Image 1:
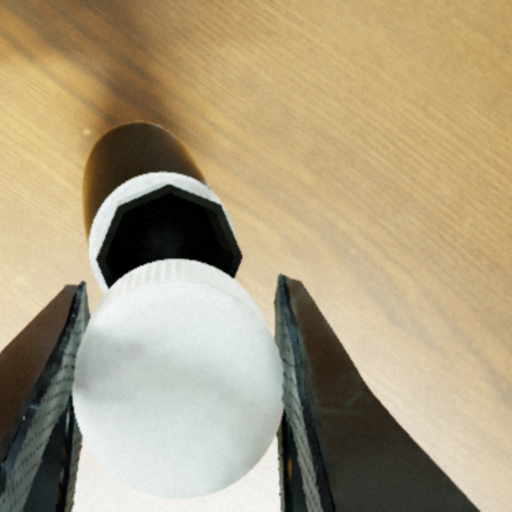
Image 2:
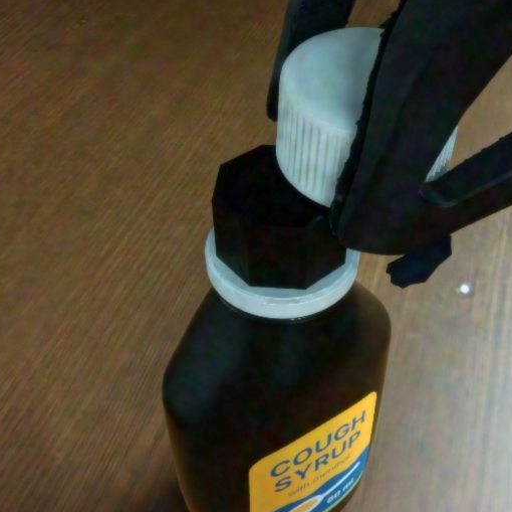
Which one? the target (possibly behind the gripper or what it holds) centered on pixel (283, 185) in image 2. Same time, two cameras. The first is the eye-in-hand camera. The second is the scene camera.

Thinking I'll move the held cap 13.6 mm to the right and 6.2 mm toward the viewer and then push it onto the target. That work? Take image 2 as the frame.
No. That move goes the wrong way. Tilt the held cap's tail end 5° away from the viewer, pivoting on its leading end. Move the held cap 13.6 mm to the left and 6.2 mm toward the viewer. Then guide it straight on.
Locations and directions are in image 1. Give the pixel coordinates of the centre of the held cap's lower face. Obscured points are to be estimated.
[176, 353]
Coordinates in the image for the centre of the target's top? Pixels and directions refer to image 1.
[170, 258]
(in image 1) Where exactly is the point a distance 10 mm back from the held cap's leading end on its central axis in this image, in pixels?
[177, 374]
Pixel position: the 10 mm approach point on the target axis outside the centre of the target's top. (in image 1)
[176, 268]
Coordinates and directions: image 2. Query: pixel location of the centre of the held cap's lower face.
[362, 151]
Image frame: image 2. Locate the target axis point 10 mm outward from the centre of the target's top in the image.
[283, 138]
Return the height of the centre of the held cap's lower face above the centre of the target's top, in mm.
3.7 mm
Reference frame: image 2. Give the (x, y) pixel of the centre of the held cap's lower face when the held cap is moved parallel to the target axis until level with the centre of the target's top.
[361, 168]
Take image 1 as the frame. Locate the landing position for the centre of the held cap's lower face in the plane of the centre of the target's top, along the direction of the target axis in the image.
[174, 346]
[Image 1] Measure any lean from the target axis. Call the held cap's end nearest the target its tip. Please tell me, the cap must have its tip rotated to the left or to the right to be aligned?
To the left.
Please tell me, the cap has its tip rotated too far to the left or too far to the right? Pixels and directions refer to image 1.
Too far to the right.
